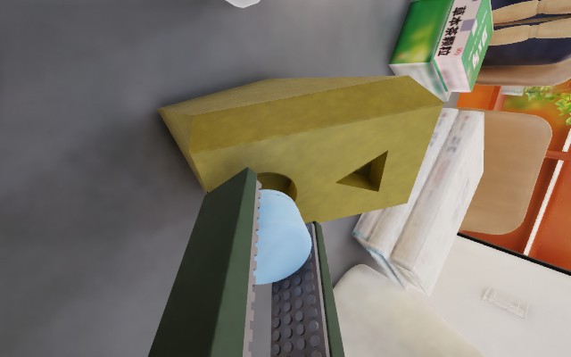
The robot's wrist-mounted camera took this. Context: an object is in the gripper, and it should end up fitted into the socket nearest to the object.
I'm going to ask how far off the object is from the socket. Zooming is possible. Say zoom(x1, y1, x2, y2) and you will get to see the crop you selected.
zoom(170, 120, 330, 280)
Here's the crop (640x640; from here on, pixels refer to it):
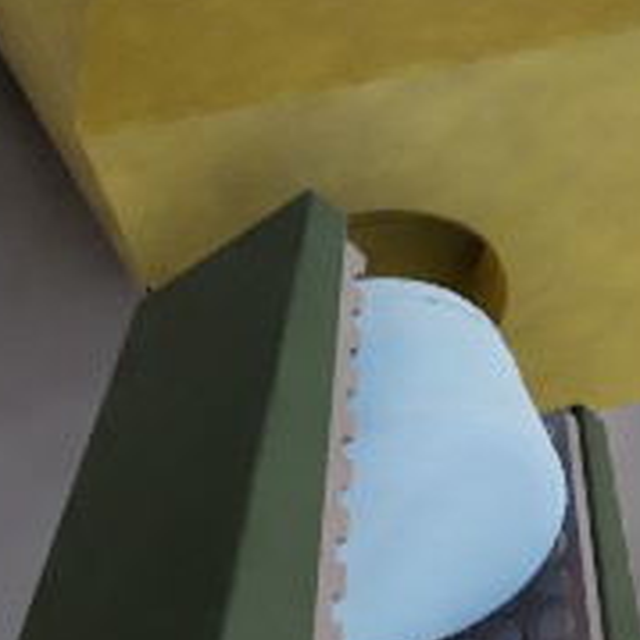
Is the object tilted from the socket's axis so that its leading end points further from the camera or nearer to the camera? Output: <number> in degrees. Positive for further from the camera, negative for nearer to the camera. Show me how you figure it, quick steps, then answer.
If it were straight, the object would be seen about 53° from end-on
It's seen about 42° from end-on
Its back end leans 53 - 42 = 11° nearer to the camera, so its leading end points further from the camera
Answer: +11
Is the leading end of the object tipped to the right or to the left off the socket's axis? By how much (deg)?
5° left
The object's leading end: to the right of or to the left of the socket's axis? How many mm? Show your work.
Leading end at [361, 404], socket at [374, 312]
Gap along the axis ≈ 16.9 mm
Pushed straight in, it lands at [342, 286]
Its miss has a component of 26.7 px to the left
Scale that way ≈ 8.78 px/mm
Offset = 26.7 / 8.78 = 3.0 mm
Answer: 3.0 mm left
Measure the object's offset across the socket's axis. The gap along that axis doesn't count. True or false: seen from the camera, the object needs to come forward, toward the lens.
False
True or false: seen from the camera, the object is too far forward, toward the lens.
True
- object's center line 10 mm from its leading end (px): [382, 474]
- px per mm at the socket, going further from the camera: 5.7
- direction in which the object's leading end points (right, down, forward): [-0.27, -0.52, 0.81]
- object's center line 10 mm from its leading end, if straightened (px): [375, 488]
